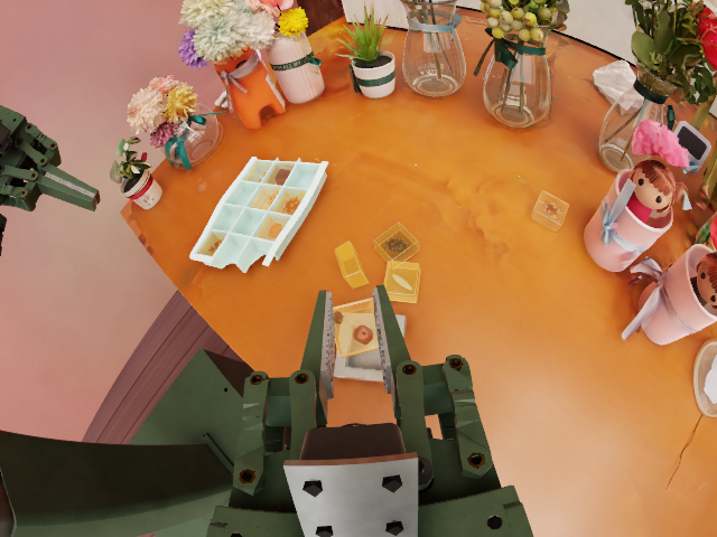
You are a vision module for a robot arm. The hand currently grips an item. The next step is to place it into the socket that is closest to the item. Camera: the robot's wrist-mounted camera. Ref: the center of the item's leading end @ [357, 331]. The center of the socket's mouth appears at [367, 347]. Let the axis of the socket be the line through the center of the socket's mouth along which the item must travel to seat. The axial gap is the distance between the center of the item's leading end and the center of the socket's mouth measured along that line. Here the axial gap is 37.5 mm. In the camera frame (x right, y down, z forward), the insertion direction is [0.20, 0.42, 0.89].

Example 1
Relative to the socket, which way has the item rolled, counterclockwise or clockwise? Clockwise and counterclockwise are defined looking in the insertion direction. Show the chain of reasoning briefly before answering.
Across its bottom, its midline runs from [336, 336] to [377, 326]
Matched to the socket, that would run from [336, 329] to [378, 333]
So it's rolled about 20° counterclockwise
So: Counterclockwise
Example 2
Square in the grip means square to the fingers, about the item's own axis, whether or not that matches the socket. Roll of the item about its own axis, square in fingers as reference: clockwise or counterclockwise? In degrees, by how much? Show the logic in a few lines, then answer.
Across its bottom, its midline runs from [336, 336] to [377, 326]
Square in the fingers, that would run from [336, 333] to [378, 329]
So it's rolled about 9° counterclockwise
So: 9° counterclockwise
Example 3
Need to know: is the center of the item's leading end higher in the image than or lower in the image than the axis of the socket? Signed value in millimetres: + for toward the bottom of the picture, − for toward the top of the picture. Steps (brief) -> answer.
Bottom at [357, 331], socket at [367, 347]
Gap along the axis ≈ 37.5 mm
Pushed straight in, it lands at [366, 342]
Its miss has a component of 4.7 px toward the top of the picture
Scale that way ≈ 1.25 px/mm
Offset = 4.7 / 1.25 = 3.8 mm
So: -3.8
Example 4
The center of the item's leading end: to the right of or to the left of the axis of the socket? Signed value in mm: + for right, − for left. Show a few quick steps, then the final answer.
Bottom at [357, 331], socket at [367, 347]
Gap along the axis ≈ 37.5 mm
Pushed straight in, it lands at [366, 342]
Its miss has a component of 0.7 px left
Scale that way ≈ 1.27 px/mm
Offset = 0.7 / 1.27 = 0.6 mm
So: -0.6
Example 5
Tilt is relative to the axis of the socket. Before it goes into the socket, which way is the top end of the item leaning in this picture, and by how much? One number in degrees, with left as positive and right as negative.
-9°
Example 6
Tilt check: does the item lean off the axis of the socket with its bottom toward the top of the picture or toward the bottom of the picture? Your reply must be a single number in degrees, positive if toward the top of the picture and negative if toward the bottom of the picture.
+2
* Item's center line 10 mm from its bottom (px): [356, 328]
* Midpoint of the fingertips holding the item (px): [353, 305]
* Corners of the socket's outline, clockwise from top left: [350, 325], [389, 327], [385, 370], [344, 366]
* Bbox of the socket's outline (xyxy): [344, 325, 389, 370]
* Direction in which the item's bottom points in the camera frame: [0.04, 0.40, 0.92]
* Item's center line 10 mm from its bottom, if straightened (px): [354, 327]
